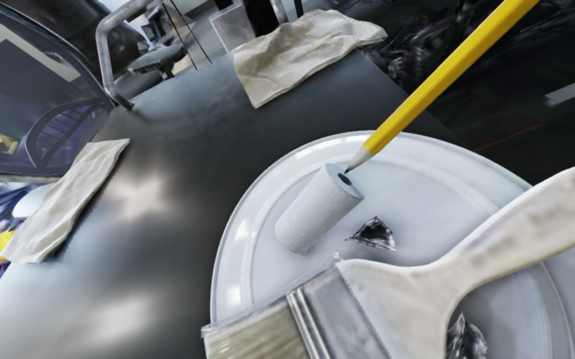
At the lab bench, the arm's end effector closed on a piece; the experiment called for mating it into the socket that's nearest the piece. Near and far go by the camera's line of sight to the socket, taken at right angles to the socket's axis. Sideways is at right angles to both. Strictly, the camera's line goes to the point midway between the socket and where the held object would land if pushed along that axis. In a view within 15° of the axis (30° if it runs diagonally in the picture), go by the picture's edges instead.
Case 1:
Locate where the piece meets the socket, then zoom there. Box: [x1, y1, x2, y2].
[300, 120, 400, 220]
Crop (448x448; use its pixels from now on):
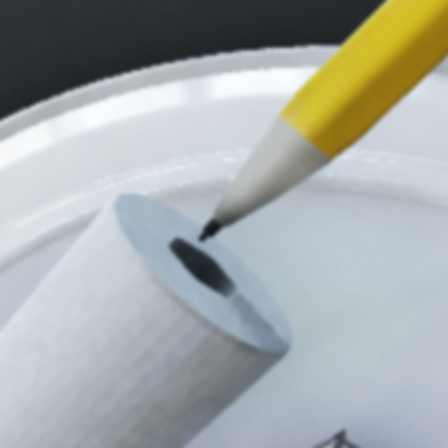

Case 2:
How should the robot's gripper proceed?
Tilt the piece's back end 2 degrees to the left and 5 degrees nearer to the camera, pivoting on its leading end. Move the piece 2.0 mm to the right and 3.1 mm nearer to the camera. Then push it straight in.

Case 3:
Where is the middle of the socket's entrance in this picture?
[203, 267]

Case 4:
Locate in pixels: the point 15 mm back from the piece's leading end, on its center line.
[319, 123]

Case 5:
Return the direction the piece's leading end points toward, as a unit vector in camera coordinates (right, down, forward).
[-0.59, 0.69, 0.41]

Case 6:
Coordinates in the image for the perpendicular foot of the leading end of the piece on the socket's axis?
[209, 260]

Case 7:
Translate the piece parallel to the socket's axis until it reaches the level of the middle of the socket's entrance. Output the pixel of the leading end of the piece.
[193, 246]
